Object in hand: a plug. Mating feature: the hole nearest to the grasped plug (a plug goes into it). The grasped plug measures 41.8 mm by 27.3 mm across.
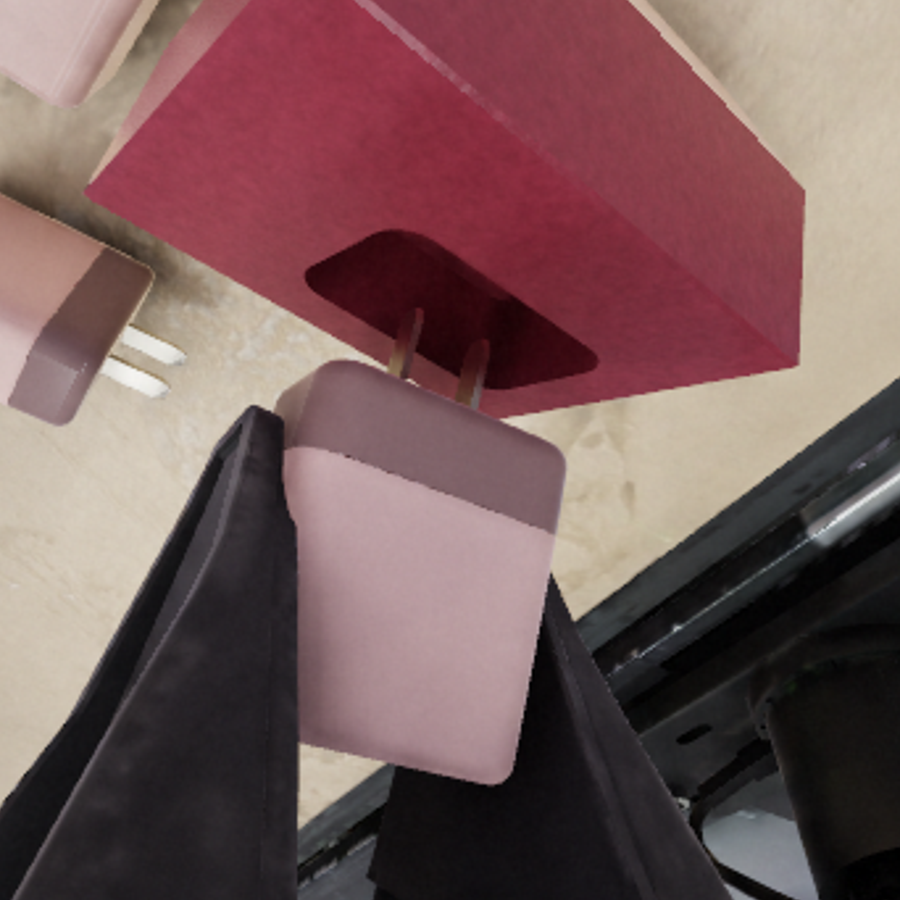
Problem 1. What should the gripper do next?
Roll the plug 11° clockwise, as seen from its rear end. Then guide it straight in.
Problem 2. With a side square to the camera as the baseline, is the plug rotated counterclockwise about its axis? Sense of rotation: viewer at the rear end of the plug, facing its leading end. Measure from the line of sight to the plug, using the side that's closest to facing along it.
no
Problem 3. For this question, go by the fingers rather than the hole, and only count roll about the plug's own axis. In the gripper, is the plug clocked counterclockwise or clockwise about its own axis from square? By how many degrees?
counterclockwise, 10°
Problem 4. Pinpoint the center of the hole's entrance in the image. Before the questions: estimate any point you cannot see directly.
(452,322)
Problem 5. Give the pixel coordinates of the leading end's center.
(448,326)
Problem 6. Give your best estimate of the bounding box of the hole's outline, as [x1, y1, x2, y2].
[289, 218, 615, 394]
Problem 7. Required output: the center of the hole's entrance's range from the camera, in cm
12.8 cm
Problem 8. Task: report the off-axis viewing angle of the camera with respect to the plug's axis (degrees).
65°
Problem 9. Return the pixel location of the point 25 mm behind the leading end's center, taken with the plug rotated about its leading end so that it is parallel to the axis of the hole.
(408,471)
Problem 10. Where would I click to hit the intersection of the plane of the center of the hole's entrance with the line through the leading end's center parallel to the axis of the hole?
(449,320)
